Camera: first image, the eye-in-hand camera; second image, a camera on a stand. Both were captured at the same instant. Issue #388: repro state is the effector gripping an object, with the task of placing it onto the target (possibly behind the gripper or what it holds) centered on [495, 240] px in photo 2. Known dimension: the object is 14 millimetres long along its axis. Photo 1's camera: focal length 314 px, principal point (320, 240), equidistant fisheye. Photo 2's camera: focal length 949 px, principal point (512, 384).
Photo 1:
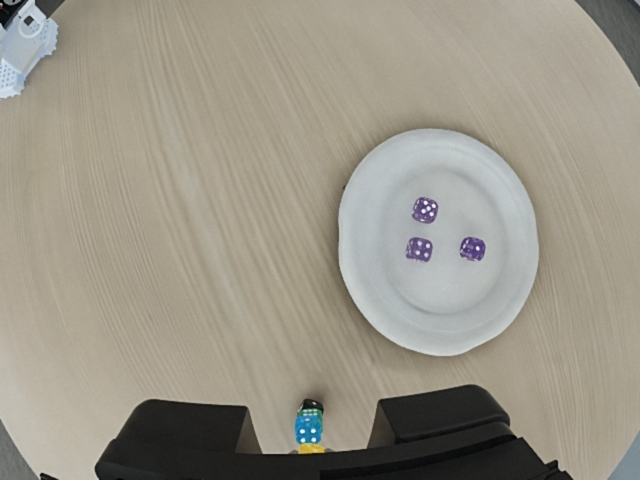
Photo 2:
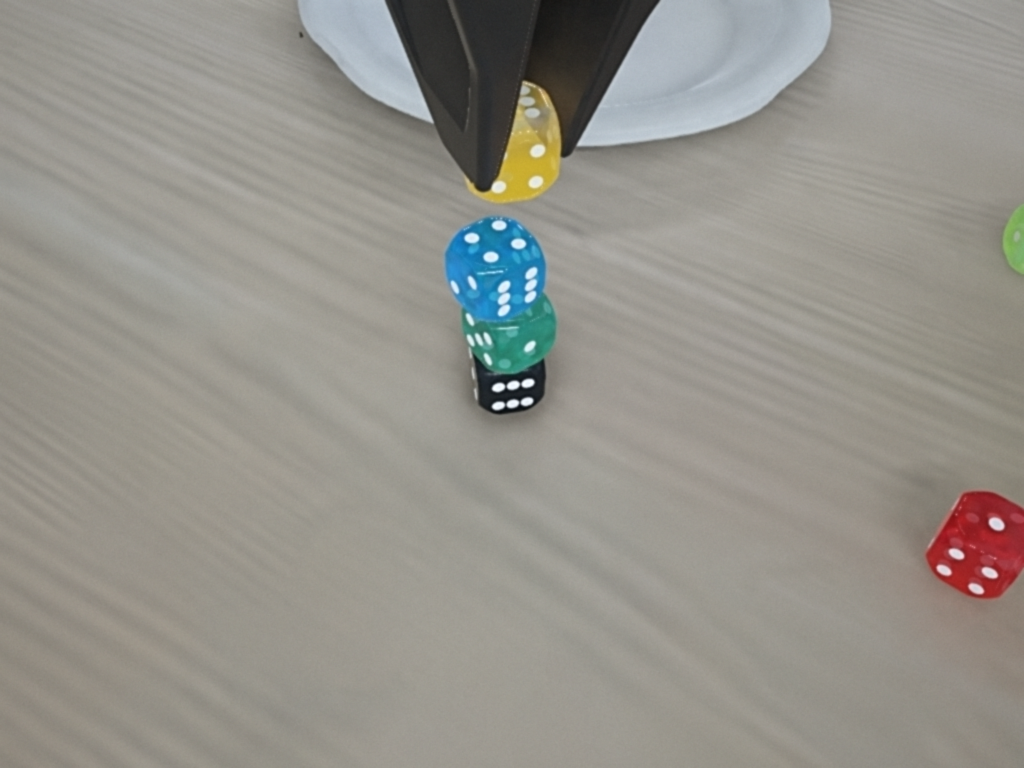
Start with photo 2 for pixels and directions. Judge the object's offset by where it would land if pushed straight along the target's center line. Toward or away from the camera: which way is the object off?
Toward the camera

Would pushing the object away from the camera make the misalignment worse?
No
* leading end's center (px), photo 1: (309, 453)
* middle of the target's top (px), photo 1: (308, 435)
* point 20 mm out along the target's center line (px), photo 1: (309, 454)
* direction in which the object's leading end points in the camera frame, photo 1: [-0.06, 0.11, 0.99]
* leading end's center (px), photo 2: (506, 177)
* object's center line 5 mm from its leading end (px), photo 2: (507, 152)
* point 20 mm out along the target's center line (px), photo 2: (495, 147)
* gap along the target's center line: 16 mm
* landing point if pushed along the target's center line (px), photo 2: (505, 248)
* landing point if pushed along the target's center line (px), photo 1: (309, 439)
